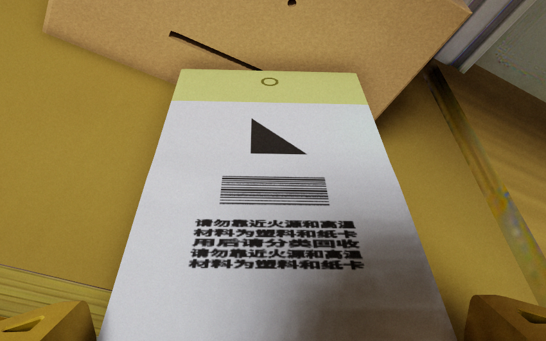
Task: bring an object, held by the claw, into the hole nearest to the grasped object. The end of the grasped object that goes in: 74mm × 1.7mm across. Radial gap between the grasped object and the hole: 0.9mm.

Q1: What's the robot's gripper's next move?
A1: Tilt the object's back end 5° away from the camera, pivoting on its leading end. Turn it 26° clockwise, as seen from its back end. Shift the object 0.0074 m left and 0.0030 m away from the camera. Then guide it straight in.
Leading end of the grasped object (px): (269, 71)
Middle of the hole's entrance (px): (251, 69)
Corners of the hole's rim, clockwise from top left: (171, 30), (326, 98), (322, 103), (168, 36)
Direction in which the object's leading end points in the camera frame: [-0.01, -0.60, 0.80]
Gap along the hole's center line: 0.0064 m
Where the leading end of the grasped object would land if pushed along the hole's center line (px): (268, 63)
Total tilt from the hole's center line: 6°
